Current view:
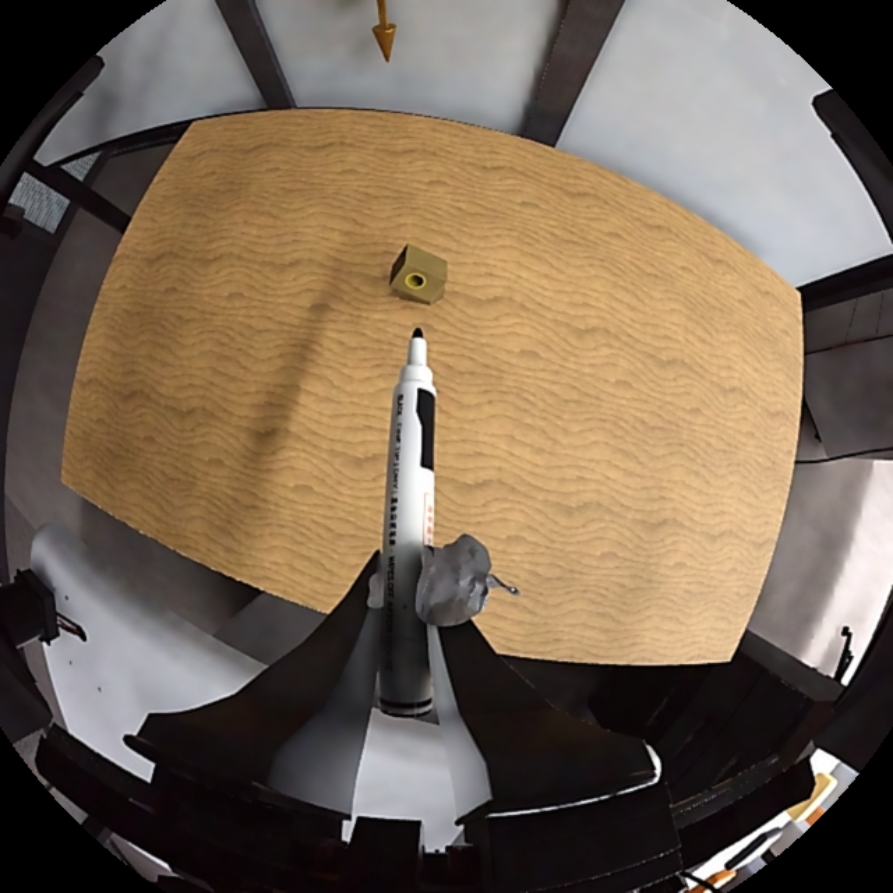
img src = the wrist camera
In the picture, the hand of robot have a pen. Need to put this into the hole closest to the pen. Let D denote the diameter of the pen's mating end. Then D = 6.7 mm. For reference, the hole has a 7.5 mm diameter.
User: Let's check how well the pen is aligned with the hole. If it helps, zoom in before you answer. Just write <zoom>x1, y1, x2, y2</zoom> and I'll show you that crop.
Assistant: <zoom>340, 240, 510, 410</zoom>
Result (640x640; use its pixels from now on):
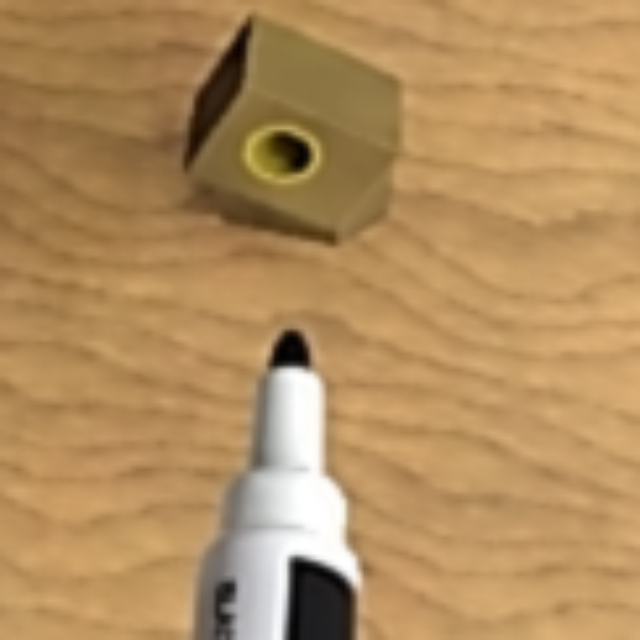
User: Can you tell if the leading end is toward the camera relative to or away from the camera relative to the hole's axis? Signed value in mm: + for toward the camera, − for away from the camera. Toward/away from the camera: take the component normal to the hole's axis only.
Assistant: 3.7
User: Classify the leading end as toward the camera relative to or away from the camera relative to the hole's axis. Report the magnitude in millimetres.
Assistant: toward, 3.7 mm
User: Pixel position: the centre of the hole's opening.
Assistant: [281, 154]
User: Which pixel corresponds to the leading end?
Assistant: [292, 332]
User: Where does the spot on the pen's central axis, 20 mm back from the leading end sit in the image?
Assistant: [282, 494]
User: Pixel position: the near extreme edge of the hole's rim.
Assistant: [283, 131]
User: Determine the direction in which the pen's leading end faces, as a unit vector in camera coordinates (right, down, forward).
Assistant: [0.01, -0.93, 0.37]
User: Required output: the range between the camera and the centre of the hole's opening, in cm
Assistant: 16.5 cm
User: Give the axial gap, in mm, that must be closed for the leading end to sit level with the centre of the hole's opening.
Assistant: 31.2 mm
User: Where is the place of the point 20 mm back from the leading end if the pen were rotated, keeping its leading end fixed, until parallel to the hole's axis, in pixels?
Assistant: [283, 493]
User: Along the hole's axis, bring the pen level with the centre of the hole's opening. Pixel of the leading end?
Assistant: [306, 133]
